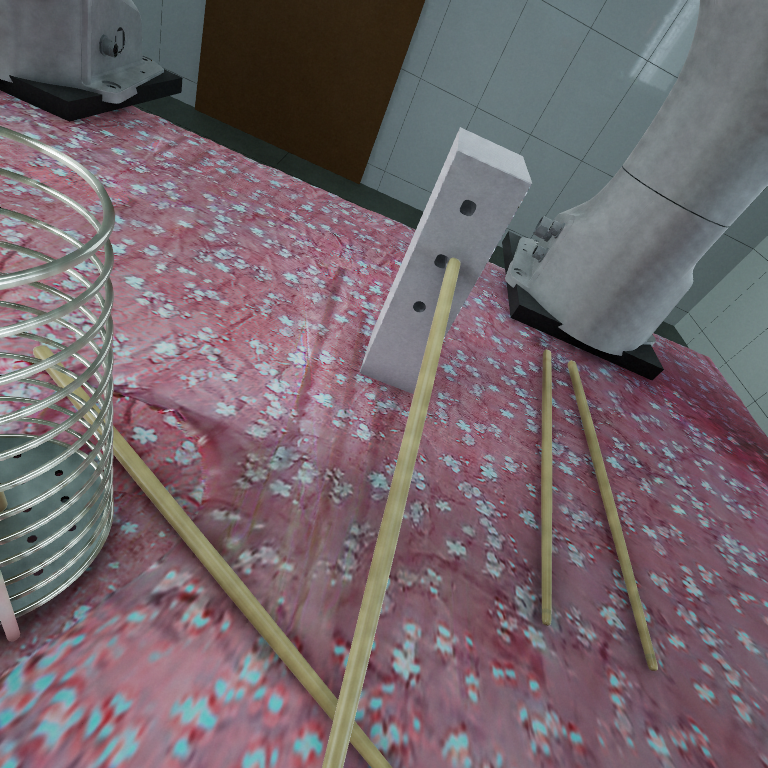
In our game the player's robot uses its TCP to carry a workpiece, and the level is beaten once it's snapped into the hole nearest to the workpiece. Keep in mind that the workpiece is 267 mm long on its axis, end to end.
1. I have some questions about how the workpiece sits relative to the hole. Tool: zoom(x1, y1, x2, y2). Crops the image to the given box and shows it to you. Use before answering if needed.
zoom(410, 200, 510, 300)
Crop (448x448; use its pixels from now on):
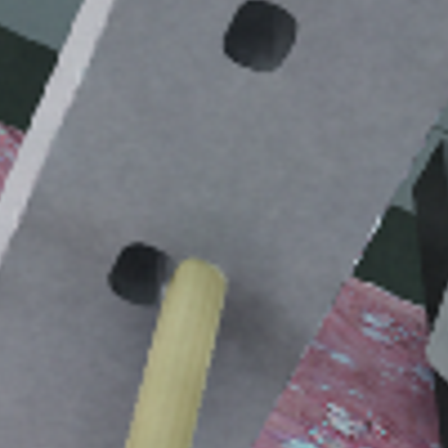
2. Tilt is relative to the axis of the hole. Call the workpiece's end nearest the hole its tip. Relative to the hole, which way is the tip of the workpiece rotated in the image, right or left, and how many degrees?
Right, 5 degrees
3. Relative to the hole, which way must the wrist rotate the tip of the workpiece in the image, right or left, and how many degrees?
Left, 5 degrees
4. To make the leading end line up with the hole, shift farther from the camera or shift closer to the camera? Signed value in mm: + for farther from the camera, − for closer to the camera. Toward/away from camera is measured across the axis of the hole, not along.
2.1
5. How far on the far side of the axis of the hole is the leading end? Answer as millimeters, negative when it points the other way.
-2.1
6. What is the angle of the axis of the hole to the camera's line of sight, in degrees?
24°
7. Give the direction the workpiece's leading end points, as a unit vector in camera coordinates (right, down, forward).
[0.24, -0.79, 0.57]
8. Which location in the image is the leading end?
[199, 273]
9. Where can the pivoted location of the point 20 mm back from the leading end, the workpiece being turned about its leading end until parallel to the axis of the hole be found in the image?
[194, 345]
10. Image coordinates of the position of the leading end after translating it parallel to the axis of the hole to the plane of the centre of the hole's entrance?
[200, 263]
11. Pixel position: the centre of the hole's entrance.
[142, 275]
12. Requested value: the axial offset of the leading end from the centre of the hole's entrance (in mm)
3.2 mm
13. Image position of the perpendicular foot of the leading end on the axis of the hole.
[141, 285]
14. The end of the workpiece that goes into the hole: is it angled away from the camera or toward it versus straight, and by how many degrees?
Toward the camera, 15°
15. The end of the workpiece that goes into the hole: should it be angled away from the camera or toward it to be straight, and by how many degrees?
Away from the camera, 15°
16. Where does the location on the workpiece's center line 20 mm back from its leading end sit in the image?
[173, 380]
